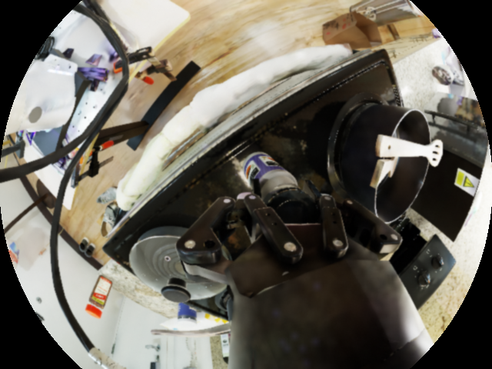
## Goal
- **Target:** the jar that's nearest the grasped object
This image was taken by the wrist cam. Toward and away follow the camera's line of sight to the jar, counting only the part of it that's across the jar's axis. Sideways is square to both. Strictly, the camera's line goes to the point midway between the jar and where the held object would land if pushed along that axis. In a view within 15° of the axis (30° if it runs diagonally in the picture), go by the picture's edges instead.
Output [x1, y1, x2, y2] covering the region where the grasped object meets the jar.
[230, 160, 330, 260]
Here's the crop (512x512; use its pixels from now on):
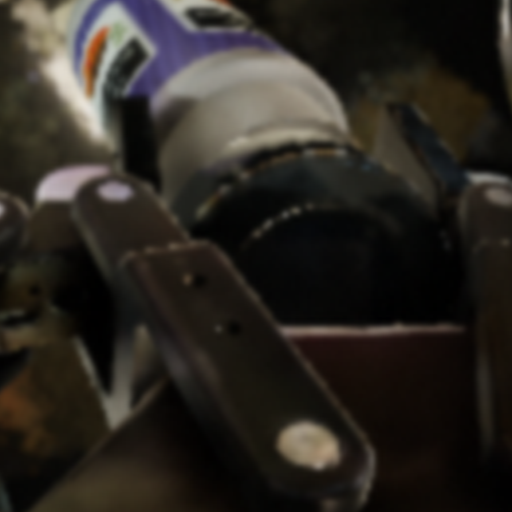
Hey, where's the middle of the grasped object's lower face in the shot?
[287, 260]
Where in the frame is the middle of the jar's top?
[281, 213]
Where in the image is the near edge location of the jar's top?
[229, 141]
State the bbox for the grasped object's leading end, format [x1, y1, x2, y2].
[156, 130, 409, 380]
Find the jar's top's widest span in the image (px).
209
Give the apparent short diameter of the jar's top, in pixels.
163
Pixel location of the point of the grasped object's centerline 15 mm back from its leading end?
[308, 290]
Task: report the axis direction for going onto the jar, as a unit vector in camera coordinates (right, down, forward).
[-0.18, -0.40, 0.90]
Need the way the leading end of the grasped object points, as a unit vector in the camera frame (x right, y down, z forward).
[0.00, -0.15, 0.99]
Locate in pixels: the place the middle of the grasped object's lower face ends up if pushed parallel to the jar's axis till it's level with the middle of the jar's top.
[255, 216]
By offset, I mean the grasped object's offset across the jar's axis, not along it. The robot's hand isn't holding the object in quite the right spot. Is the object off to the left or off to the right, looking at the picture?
It's off to the left.
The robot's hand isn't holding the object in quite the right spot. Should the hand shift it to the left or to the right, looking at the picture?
It should shift it to the right.
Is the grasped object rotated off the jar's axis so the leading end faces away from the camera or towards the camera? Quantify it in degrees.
18.3° away
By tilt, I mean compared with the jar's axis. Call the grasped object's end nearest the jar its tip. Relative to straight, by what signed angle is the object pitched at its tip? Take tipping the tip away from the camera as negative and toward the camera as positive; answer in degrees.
-18.3°
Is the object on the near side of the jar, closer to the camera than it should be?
Yes
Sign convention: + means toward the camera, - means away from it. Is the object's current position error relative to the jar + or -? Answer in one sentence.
The error is +.
